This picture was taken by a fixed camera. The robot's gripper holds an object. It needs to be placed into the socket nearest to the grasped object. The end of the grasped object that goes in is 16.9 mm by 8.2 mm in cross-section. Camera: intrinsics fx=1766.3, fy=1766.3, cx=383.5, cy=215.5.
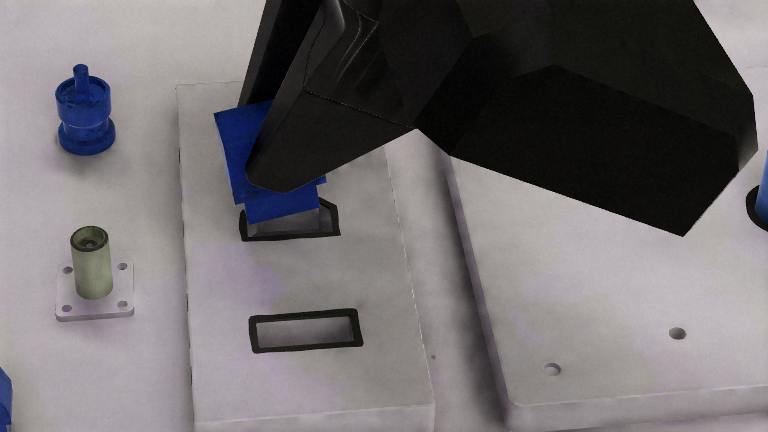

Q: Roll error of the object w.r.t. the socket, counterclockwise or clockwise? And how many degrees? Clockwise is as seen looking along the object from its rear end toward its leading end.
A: 8° counterclockwise

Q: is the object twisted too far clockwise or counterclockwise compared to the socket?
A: counterclockwise

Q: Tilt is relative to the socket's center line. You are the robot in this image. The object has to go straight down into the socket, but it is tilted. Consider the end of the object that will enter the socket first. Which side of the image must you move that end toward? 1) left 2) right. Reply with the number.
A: 1

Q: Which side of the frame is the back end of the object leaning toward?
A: Left

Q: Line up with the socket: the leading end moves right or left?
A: Right

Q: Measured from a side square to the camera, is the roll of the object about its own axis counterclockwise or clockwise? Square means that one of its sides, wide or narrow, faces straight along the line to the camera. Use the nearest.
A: Counterclockwise

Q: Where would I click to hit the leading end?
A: [281, 205]

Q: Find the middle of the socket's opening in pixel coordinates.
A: [288, 218]

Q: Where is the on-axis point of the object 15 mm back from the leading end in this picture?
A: [271, 156]

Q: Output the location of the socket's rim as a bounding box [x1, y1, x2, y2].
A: [246, 201, 332, 236]

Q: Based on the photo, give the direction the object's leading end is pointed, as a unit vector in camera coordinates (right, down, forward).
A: [0.10, 0.73, 0.67]

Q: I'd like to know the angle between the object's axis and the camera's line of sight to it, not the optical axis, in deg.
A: 48

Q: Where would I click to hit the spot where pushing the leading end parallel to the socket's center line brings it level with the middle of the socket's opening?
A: [281, 218]

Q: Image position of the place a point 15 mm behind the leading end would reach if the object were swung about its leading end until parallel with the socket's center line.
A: [279, 155]

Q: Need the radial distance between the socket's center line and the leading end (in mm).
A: 1.7
